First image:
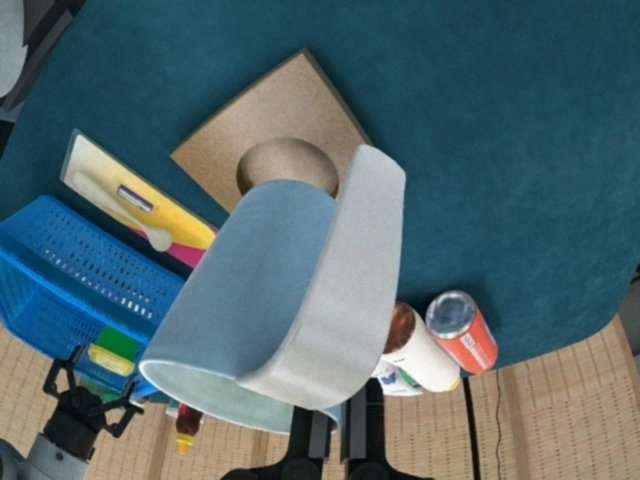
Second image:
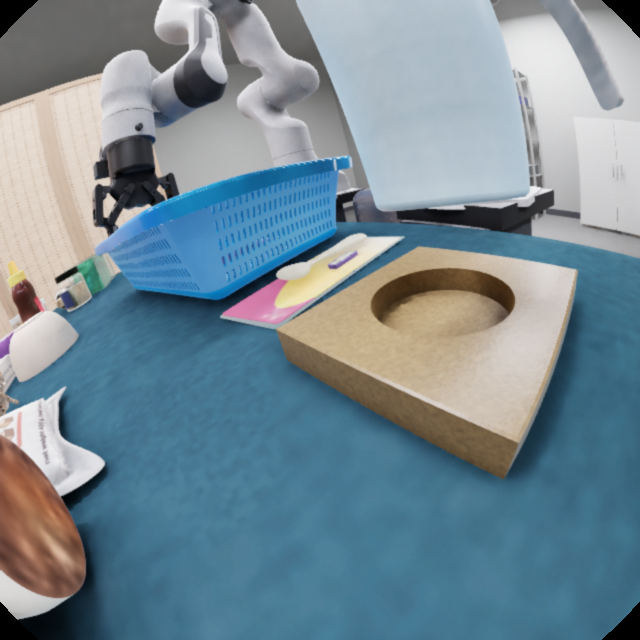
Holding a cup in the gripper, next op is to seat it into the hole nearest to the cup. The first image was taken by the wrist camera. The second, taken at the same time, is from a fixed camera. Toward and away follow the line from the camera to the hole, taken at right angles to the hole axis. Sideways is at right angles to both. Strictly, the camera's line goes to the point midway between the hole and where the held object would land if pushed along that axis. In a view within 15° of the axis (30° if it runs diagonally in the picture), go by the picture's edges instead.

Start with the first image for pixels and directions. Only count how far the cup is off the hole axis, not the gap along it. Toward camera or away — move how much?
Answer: 6.6 mm away from the camera.

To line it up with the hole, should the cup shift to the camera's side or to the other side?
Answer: the other side

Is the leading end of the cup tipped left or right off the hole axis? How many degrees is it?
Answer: Right, 5.9 deg

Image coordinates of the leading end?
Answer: (292, 224)

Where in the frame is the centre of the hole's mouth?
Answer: (286, 183)

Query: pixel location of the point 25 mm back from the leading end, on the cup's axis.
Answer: (282, 257)

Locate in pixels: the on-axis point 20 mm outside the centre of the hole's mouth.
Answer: (282, 201)

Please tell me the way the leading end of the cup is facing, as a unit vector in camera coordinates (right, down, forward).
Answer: [0.16, -0.70, 0.70]

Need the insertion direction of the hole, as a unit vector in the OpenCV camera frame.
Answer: [0.06, -0.71, 0.70]

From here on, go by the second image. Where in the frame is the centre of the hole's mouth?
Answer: (442, 295)

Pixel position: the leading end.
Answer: (453, 200)

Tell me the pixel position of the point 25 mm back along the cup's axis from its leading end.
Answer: (441, 139)

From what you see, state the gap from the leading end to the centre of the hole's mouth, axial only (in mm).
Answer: 45.4 mm

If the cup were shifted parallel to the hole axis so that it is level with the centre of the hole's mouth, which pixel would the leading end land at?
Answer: (460, 301)

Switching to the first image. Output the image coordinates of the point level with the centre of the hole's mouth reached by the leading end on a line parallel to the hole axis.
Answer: (301, 178)
